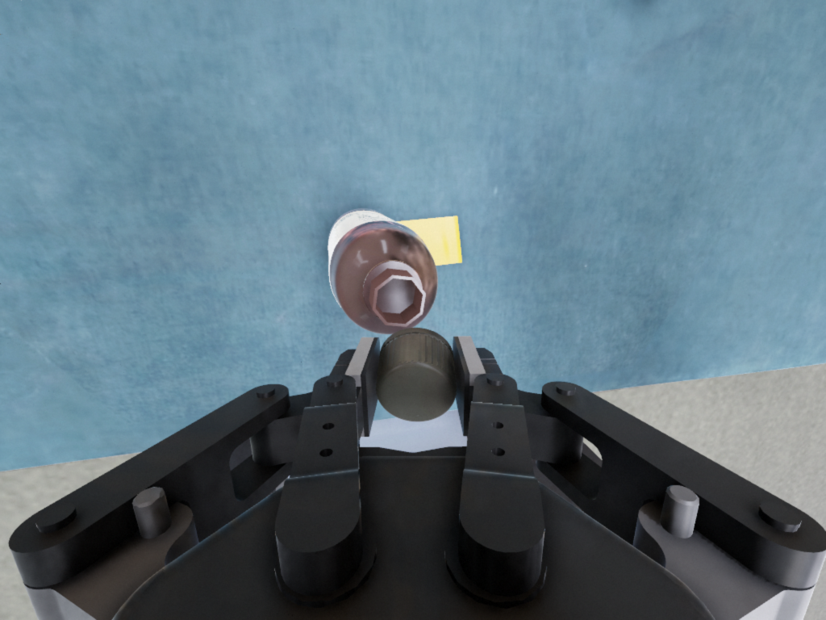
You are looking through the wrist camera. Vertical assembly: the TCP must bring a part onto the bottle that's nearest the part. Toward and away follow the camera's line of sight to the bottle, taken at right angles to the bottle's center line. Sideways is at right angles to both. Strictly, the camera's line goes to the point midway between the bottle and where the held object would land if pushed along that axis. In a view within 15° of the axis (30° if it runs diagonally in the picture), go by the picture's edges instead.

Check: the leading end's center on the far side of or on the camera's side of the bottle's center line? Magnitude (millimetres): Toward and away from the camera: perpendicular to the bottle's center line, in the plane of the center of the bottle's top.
15.0 mm to the far side
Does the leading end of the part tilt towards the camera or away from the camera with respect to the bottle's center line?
Towards
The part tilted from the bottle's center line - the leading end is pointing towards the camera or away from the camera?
Towards
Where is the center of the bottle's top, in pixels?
[399, 301]
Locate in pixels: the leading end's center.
[416, 358]
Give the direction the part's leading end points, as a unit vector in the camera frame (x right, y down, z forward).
[0.02, -0.55, 0.83]
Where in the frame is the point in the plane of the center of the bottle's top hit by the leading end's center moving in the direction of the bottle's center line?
[403, 334]
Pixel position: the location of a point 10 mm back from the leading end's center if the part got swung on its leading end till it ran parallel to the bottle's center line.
[422, 369]
